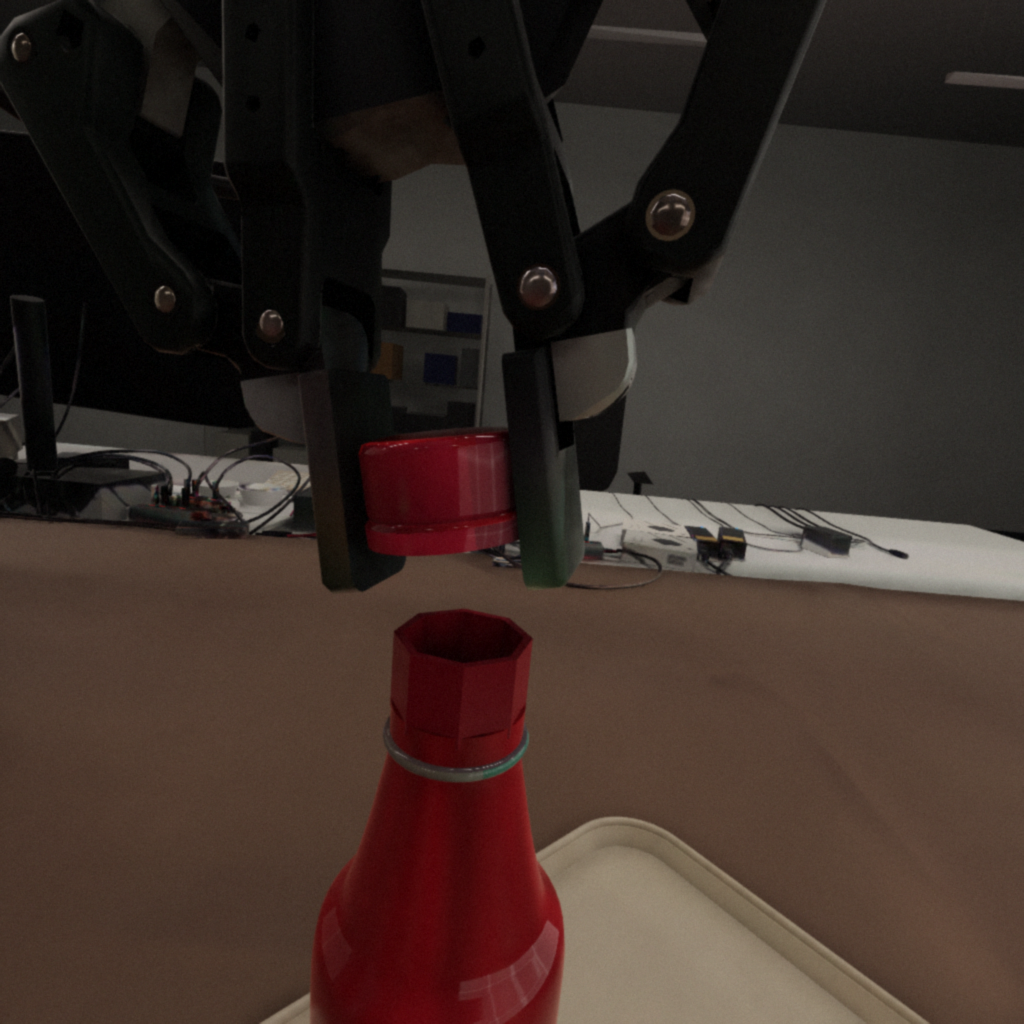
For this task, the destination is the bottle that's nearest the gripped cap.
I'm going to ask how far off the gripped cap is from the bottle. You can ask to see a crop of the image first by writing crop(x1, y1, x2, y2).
crop(280, 400, 660, 780)
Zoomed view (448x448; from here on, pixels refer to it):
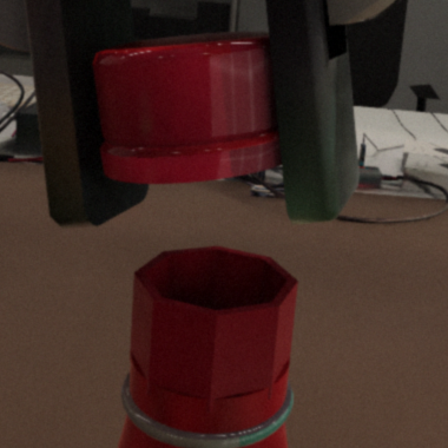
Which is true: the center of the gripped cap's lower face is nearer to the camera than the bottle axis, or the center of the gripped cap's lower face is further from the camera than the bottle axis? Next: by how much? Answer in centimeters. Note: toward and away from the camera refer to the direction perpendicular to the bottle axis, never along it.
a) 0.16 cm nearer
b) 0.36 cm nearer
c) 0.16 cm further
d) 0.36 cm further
d
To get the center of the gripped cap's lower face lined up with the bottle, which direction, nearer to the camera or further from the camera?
Nearer
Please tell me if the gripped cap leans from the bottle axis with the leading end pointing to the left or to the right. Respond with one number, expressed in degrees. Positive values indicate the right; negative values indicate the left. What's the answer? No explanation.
10
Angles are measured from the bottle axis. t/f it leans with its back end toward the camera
false
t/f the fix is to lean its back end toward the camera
true
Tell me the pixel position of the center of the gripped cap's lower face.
(204, 158)
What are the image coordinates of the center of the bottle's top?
(216, 276)
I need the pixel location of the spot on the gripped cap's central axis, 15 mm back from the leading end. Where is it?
(193, 56)
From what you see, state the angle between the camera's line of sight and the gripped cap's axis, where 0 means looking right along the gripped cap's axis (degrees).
79 degrees
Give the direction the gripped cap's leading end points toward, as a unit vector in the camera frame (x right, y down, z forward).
[0.09, 0.98, 0.17]
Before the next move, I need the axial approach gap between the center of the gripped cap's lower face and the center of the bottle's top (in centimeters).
1.70 cm
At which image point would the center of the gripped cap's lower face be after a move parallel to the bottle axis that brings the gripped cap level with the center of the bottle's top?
(196, 265)
